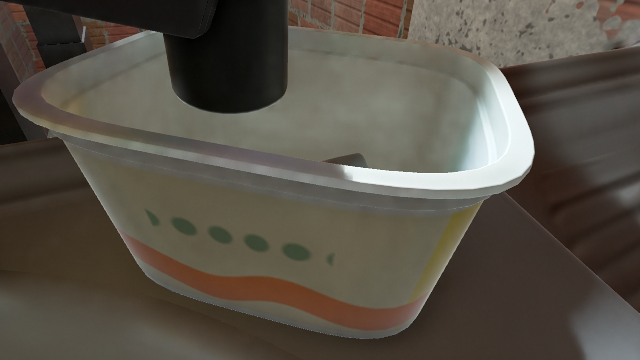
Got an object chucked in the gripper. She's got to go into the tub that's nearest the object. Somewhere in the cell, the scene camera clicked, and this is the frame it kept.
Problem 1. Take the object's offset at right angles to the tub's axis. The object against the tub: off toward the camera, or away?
toward the camera
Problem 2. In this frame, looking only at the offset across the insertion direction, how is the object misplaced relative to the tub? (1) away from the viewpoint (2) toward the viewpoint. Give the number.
2
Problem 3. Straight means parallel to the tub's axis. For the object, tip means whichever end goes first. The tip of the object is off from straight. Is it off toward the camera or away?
away
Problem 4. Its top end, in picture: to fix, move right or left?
left
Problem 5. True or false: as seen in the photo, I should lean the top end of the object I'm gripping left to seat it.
True
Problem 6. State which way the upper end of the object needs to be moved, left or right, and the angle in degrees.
Left, 2 degrees
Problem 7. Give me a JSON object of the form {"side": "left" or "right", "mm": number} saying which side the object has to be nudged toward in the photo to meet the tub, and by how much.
{"side": "right", "mm": 14.0}
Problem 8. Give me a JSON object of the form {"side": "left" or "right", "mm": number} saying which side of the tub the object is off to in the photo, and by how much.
{"side": "left", "mm": 14.0}
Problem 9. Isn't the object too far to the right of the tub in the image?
No
